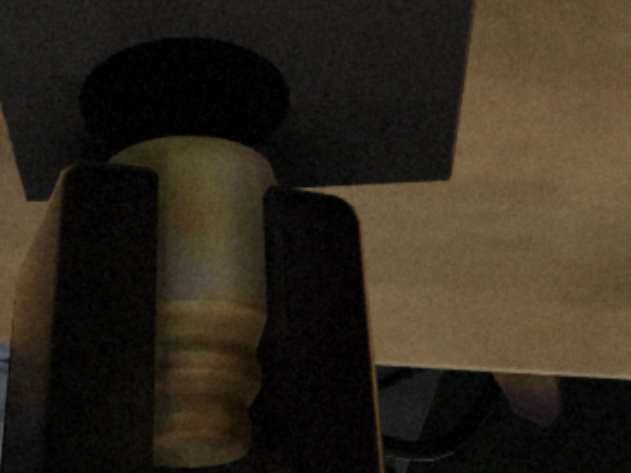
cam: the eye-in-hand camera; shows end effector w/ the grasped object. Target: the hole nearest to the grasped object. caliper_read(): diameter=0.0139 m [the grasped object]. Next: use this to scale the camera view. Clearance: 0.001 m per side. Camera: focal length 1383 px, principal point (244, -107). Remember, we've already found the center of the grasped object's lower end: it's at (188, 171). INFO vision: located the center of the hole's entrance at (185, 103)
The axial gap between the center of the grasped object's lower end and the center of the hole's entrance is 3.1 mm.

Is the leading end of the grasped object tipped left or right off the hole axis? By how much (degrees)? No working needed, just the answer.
1° right
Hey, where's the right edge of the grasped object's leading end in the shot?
(277, 171)
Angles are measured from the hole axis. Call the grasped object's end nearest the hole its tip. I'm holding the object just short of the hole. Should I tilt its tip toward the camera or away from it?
Away from the camera.
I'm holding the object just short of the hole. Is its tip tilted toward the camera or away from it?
Toward the camera.
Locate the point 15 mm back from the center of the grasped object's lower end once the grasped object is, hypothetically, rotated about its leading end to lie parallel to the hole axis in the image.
(190, 356)
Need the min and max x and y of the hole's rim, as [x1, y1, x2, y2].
[78, 36, 289, 162]
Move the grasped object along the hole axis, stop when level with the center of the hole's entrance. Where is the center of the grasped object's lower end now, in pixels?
(187, 137)
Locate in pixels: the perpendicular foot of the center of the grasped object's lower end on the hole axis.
(185, 137)
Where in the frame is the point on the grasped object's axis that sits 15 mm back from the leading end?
(187, 368)
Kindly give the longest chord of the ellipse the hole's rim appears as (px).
211
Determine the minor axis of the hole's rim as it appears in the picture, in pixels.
125
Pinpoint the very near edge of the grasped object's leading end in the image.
(187, 131)
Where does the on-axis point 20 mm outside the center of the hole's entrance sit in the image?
(187, 351)
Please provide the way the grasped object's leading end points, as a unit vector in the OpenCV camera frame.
[-0.02, -0.80, 0.60]
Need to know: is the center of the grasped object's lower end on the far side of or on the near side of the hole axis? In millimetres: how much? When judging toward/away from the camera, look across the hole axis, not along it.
5 mm to the far side
